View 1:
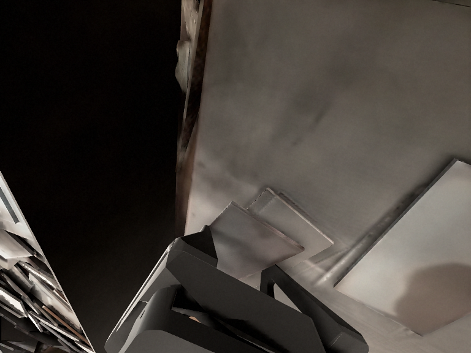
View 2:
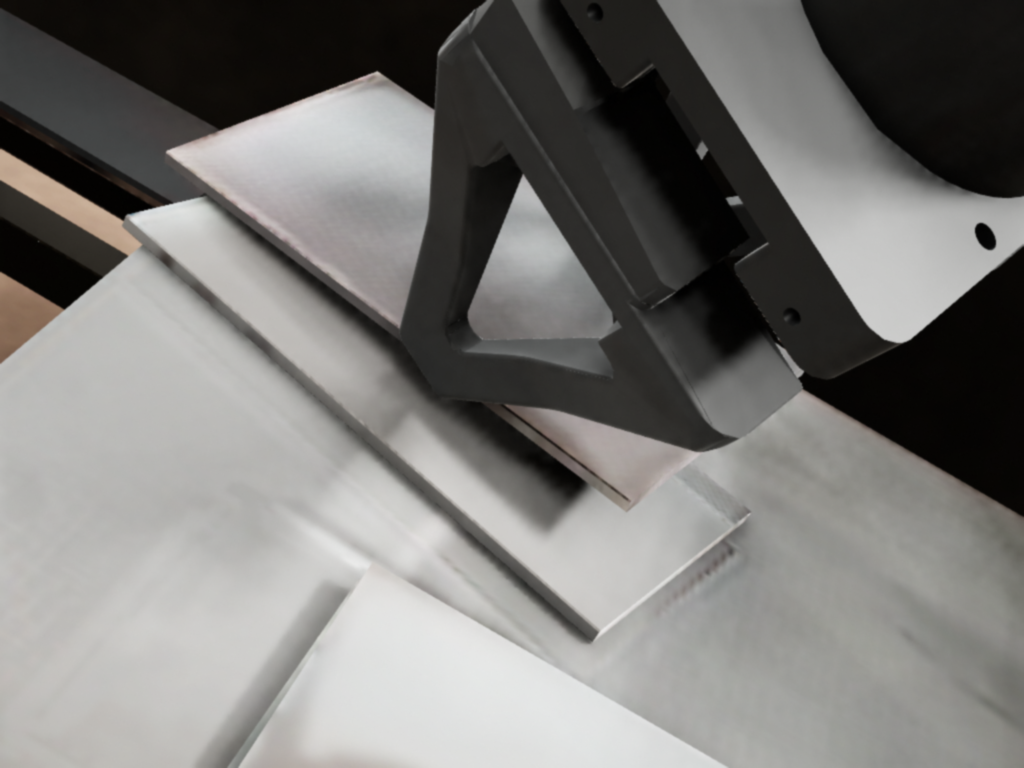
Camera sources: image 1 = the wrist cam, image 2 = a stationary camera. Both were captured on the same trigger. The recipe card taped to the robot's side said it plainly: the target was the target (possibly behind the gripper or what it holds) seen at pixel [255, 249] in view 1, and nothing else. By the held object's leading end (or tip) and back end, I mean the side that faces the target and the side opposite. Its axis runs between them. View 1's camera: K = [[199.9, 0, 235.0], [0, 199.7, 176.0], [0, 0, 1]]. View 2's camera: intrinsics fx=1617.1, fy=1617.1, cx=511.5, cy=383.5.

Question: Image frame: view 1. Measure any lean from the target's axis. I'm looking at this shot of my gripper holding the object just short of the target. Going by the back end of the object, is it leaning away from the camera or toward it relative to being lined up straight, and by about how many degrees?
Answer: Away from the camera, 8°

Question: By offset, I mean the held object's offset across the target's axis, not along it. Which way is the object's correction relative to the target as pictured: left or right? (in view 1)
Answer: Right

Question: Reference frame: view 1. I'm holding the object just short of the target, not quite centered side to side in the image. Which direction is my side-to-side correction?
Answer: Rightward.

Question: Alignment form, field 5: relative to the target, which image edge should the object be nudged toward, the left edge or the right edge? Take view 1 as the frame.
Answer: Right edge

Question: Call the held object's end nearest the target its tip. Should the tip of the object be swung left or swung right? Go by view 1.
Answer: It should be swung right.

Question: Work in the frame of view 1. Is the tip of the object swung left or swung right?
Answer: It's swung left.

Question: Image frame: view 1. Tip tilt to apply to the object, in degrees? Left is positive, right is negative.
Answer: -9°

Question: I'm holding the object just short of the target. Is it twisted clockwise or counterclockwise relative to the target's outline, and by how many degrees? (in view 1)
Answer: Clockwise, 2 degrees.

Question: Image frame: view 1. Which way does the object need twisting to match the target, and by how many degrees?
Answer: Counterclockwise, 2°

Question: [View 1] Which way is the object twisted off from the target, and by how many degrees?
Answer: Clockwise, 2°
